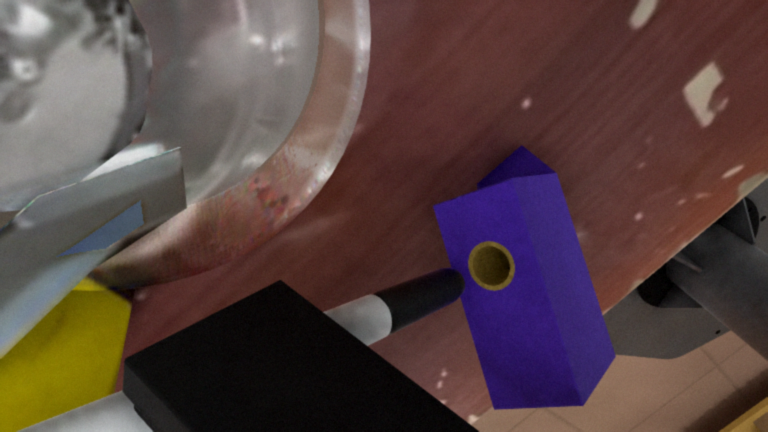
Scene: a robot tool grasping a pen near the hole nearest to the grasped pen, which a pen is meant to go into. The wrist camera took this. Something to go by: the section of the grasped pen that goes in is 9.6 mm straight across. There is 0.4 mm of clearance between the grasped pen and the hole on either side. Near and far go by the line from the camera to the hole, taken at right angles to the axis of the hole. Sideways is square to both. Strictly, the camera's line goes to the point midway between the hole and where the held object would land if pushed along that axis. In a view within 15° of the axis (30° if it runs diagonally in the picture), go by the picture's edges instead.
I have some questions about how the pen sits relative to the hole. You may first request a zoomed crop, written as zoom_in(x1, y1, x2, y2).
zoom_in(340, 110, 570, 340)
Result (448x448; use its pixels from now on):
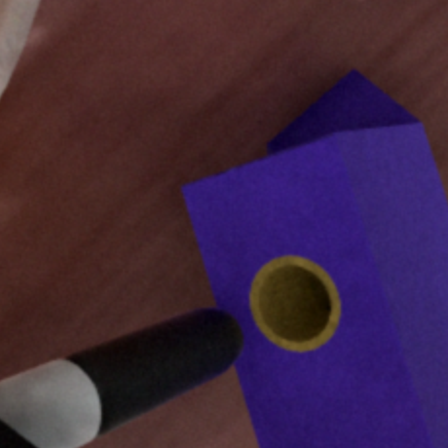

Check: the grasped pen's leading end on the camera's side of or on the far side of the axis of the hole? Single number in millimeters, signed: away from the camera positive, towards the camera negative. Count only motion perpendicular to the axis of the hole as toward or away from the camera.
7.6

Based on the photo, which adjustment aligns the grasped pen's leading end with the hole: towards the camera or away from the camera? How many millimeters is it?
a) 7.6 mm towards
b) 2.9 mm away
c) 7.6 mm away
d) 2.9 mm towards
a

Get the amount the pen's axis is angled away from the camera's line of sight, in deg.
40.0

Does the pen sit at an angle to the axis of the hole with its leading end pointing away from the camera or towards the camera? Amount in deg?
8.8° towards

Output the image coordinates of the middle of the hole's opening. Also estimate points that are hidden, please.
[293, 303]

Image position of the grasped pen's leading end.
[223, 334]

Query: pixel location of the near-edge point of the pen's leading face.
[245, 324]

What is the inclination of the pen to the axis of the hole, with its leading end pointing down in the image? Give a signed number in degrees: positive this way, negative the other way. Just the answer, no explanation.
0.0

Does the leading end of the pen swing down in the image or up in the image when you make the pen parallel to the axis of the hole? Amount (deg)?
0.0°

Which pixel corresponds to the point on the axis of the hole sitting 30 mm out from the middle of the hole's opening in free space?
[179, 354]

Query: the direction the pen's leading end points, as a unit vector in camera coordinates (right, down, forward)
[0.69, -0.17, 0.70]

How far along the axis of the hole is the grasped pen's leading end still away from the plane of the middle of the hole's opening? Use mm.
7.2 mm

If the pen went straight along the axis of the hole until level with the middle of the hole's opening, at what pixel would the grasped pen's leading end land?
[248, 323]

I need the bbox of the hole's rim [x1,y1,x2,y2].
[258, 265, 331, 342]

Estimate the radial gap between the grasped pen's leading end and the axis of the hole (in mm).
7.6
